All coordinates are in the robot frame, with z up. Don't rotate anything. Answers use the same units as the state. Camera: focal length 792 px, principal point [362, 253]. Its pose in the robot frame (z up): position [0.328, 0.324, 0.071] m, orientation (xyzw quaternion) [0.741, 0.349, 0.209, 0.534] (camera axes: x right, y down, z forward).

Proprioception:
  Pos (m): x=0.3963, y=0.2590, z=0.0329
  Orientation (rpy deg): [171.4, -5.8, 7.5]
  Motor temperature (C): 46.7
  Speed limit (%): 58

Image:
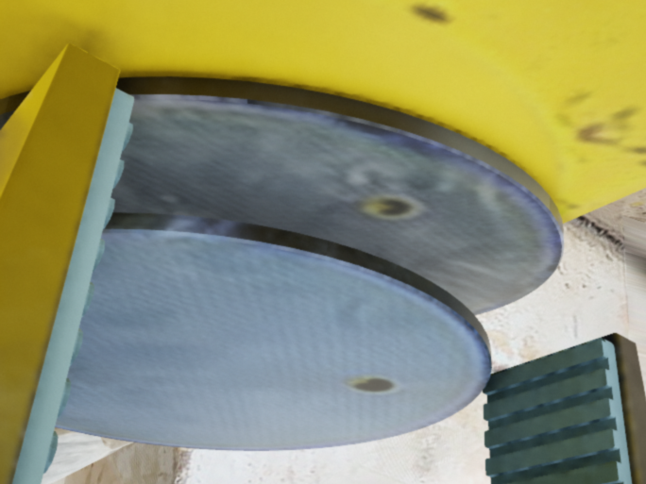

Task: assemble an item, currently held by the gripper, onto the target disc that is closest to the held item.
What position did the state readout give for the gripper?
x=0.3963, y=0.2590, z=0.0329
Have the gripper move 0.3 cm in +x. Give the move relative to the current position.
x=0.0030, y=0.0000, z=0.0000
